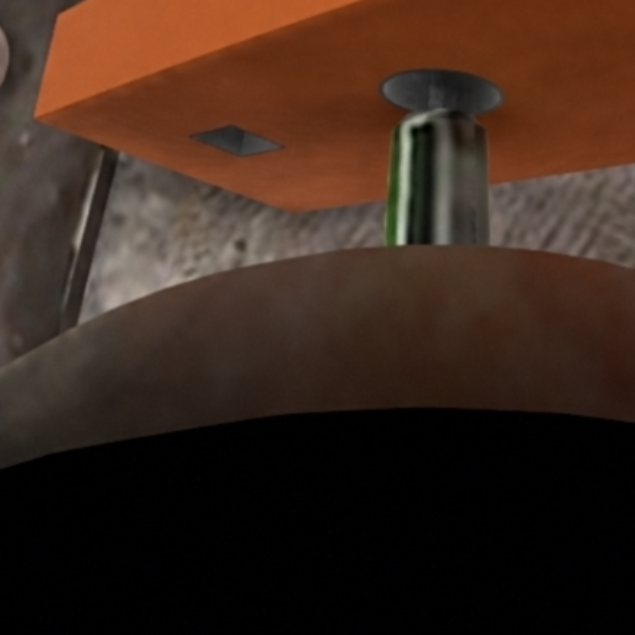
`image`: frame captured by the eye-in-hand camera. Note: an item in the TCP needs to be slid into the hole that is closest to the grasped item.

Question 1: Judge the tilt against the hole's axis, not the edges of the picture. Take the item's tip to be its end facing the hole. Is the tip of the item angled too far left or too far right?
Too far left
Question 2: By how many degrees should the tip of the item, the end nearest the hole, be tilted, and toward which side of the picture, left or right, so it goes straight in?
4° to the right
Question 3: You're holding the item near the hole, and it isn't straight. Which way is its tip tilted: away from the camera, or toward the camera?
toward
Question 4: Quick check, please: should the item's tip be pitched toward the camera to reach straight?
No
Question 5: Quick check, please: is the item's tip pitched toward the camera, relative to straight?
Yes
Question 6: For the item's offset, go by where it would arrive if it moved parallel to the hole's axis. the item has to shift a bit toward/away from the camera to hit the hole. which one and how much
toward, 4 mm
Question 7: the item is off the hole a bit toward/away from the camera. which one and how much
away, 4 mm
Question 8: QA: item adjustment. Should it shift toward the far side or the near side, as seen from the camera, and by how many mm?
Near side, 4 mm
